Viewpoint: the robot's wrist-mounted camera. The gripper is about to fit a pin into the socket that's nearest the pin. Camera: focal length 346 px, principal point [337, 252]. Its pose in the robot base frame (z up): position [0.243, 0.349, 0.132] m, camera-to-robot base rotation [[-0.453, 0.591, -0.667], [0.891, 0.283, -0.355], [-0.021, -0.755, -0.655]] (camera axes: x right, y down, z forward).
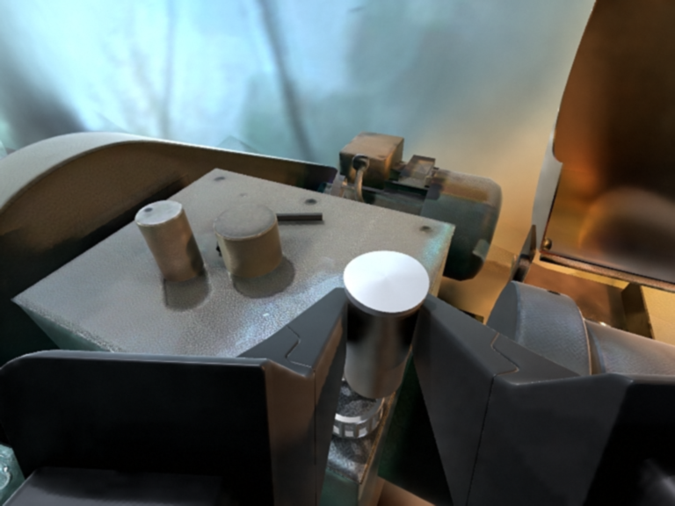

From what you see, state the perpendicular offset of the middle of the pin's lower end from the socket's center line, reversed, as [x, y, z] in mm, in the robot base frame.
[3.7, -6.8, 0.0]
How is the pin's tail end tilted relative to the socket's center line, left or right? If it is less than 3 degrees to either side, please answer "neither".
neither
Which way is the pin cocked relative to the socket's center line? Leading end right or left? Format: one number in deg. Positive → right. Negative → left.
-1
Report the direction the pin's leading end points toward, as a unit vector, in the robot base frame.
[0.00, -0.02, -1.00]
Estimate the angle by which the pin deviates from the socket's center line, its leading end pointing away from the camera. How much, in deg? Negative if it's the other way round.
1
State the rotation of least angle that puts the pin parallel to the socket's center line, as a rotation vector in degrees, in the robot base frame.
[1, 0, 0]
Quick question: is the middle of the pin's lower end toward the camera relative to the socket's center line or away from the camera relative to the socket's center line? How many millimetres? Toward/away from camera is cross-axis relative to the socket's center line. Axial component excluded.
1.0 mm away
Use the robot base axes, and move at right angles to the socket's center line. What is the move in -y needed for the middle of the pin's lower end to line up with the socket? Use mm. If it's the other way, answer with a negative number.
6.8
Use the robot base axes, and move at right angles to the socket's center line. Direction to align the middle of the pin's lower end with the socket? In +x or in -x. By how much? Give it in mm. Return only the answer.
3.7 mm +x
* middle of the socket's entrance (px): [350, 388]
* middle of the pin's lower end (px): [373, 371]
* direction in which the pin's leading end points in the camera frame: [0.00, 0.75, 0.66]
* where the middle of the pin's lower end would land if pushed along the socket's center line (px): [371, 388]
